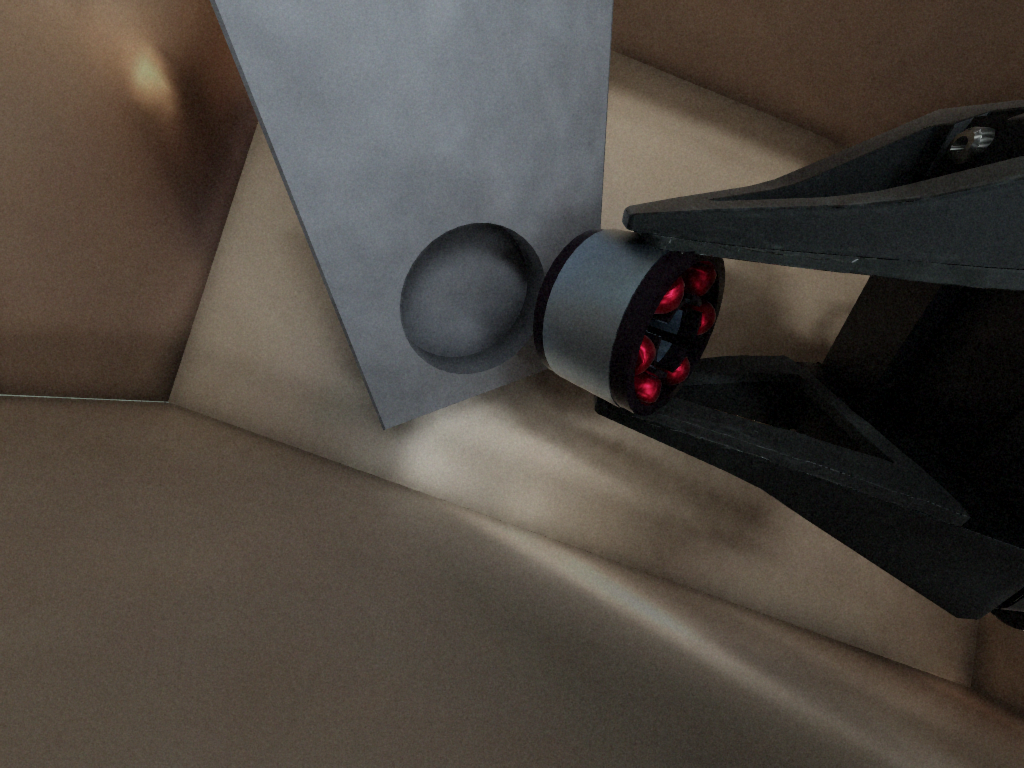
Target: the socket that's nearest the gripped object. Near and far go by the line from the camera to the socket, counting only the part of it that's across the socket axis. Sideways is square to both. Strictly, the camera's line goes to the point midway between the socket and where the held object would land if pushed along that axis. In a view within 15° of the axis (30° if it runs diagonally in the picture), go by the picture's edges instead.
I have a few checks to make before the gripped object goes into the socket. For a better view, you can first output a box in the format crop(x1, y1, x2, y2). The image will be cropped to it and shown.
crop(360, 60, 800, 500)
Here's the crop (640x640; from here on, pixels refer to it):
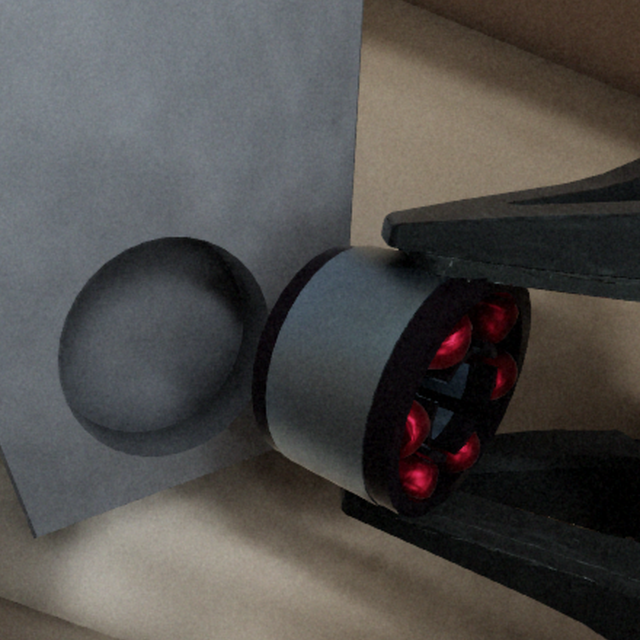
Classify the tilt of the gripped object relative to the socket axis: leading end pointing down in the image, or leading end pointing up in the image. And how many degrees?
11 degrees down
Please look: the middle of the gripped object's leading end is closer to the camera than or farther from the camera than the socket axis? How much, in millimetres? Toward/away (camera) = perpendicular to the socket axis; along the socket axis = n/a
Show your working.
Leading end at [327, 357], socket at [173, 358]
Gap along the axis ≈ 16.6 mm
Pushed straight in, it lands at [274, 326]
Its miss has a component of 65.8 px farther from the camera
Scale that way ≈ 4.57 px/mm
Offset = 65.8 / 4.57 = 14.4 mm
Answer: 14.4 mm farther
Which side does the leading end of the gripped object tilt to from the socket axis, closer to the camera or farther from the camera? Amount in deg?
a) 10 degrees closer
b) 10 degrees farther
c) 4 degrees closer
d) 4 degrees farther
a
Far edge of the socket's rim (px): [246, 404]
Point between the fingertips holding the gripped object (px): [371, 377]
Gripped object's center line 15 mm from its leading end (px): [406, 385]
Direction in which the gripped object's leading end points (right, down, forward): [-0.66, -0.40, 0.64]
